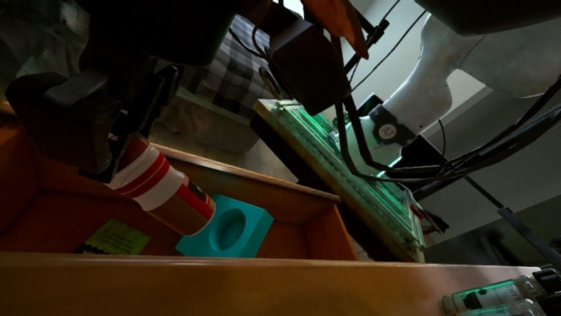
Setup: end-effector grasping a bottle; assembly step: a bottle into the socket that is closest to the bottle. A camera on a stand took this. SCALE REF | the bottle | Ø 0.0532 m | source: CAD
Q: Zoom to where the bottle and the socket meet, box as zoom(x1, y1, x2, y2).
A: zoom(80, 66, 330, 316)
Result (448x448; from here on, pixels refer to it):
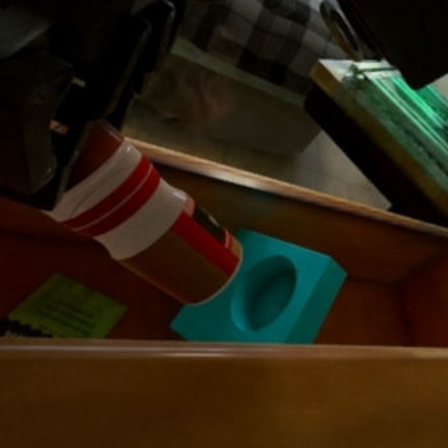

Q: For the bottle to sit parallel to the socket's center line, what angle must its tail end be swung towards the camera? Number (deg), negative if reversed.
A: 1

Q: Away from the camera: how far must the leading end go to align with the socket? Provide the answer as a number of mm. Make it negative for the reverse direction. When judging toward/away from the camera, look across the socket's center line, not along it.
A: -26.8

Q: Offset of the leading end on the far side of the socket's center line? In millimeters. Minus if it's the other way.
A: 26.8

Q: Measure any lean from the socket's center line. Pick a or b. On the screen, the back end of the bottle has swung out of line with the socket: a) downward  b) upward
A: b

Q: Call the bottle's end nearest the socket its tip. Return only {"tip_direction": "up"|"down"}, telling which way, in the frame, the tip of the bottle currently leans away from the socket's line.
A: {"tip_direction": "down"}

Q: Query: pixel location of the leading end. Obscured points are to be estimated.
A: [213, 271]

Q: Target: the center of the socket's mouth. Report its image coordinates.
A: [263, 290]

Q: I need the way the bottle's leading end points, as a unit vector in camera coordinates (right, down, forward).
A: [0.39, 0.70, 0.60]

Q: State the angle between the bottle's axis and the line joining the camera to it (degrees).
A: 55°

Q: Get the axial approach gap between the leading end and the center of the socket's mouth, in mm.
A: 26.9 mm

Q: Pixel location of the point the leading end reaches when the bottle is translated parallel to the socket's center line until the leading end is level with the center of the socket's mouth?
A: [236, 287]

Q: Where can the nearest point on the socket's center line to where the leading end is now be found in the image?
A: [240, 274]

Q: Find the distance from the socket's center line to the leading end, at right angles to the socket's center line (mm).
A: 28.1 mm
